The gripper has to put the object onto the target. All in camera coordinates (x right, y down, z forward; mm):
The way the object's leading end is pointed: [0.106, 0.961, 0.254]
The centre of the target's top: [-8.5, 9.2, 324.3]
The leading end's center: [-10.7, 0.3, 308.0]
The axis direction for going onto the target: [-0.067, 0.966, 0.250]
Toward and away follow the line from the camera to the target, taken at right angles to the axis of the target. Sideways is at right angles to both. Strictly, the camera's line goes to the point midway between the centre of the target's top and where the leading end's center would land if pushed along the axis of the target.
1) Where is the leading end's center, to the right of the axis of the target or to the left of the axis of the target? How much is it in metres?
Left, 0.003 m
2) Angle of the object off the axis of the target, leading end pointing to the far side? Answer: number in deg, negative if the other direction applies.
0
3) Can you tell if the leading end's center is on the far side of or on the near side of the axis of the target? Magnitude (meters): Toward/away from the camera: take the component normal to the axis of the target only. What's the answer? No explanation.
Near side, 0.014 m
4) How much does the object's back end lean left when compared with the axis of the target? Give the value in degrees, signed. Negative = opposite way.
10
